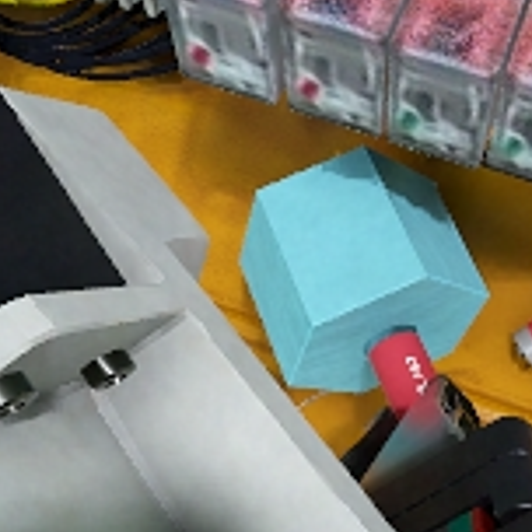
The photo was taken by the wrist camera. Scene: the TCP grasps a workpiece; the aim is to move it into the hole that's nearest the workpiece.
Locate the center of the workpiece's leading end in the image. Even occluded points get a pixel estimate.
(392, 344)
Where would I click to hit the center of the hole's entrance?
(390, 341)
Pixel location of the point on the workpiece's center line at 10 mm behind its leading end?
(407, 376)
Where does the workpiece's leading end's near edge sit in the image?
(387, 334)
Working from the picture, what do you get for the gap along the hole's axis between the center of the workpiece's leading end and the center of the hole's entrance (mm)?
5.3 mm
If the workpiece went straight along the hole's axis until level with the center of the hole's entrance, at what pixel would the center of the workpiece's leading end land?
(385, 327)
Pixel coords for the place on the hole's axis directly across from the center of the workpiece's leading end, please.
(397, 357)
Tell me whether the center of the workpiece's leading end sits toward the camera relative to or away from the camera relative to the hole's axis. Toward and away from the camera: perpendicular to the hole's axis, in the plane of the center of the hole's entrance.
Toward
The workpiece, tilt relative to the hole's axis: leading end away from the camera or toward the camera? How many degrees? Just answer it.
Toward, 2°
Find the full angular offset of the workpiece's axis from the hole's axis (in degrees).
2°
